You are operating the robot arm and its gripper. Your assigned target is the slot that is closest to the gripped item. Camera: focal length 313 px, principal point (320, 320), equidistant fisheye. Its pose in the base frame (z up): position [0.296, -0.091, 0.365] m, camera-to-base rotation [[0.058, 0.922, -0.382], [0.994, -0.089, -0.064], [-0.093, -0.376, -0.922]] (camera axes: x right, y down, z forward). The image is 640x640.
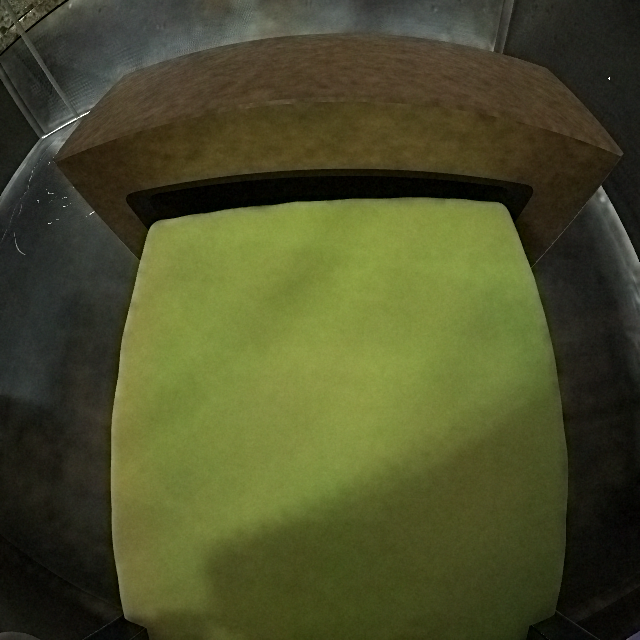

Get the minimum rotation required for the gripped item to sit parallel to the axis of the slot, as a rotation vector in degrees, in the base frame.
[0, -1, -2]
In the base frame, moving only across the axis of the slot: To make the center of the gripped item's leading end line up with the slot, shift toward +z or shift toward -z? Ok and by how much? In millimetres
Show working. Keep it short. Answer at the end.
Move to the right ≈ -0.1 mm, along [0.08, 0.99, -0.08]
Move further from the camera ≈ -1.6 mm, along [-0.01, -0.08, -1.00]
z: -0.1 × -0.08 + -1.6 × -1.0 = 1.6 mm
So: 1.6 mm +z
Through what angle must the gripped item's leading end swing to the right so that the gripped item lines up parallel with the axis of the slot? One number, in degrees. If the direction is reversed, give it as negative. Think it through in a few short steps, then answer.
Leading end at (327, 229)
50 mm back along its center line: (335, 508)
If it were straight, that would be at (324, 508)
The difference has a component of 12.0 px to the right
At about 6.6 px/mm, that's 12.0 / 6.6 = 1.8 mm
Its tail end leans asin(1.8 / 50) = 2° that way, so its leading end points to the left
So: 2
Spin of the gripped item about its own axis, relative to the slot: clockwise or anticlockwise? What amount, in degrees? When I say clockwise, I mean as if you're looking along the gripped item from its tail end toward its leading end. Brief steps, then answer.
Across its leading end, its midline runs from (172, 245) to (487, 228)
Matched to the slot, that would run from (170, 244) to (486, 230)
So it's rolled about 1° anticlockwise
So: 1° anticlockwise
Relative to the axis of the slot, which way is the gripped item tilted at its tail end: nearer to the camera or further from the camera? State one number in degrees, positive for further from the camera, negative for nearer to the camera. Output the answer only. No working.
0
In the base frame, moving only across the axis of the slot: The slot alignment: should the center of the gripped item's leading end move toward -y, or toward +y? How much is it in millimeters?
0.0 mm
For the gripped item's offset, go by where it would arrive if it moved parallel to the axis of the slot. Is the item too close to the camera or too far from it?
Too far
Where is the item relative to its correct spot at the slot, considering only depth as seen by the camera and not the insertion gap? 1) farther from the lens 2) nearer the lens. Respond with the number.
1
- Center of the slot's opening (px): (327, 217)
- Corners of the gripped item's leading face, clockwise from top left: (149, 217), (505, 197), (472, 254), (190, 268)
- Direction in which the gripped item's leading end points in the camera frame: [-0.02, -0.93, 0.37]
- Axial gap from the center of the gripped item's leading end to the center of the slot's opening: 2.0 mm
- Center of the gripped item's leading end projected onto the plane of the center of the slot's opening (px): (327, 222)
